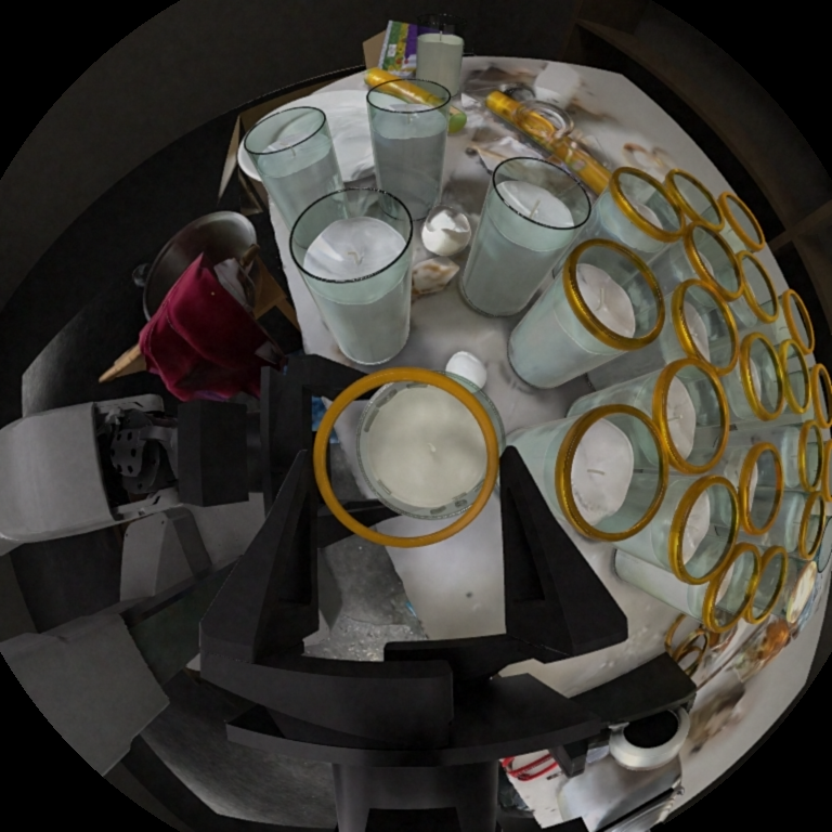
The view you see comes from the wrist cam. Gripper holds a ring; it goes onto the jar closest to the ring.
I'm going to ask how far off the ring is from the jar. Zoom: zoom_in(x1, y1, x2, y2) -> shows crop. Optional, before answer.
zoom_in(180, 280, 570, 670)
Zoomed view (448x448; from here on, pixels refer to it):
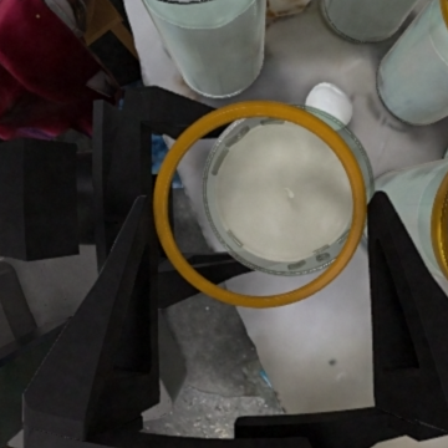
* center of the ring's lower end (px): (260, 206)
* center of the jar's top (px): (289, 189)
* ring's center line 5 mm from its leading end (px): (260, 210)
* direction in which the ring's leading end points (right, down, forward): [-0.03, -0.12, 0.99]
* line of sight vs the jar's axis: 3 degrees
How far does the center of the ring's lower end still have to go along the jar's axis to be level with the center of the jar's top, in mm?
Hard to tell from nearly end-on: roughly 5 to 21 mm. A look from the side would settle it.
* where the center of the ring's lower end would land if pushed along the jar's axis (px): (260, 206)
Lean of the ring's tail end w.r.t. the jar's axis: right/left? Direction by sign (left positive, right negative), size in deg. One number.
-1
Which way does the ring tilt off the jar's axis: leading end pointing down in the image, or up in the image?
up
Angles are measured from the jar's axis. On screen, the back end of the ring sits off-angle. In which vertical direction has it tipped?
Down
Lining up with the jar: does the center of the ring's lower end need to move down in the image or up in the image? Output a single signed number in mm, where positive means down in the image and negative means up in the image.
-6.5
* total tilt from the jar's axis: 13 degrees
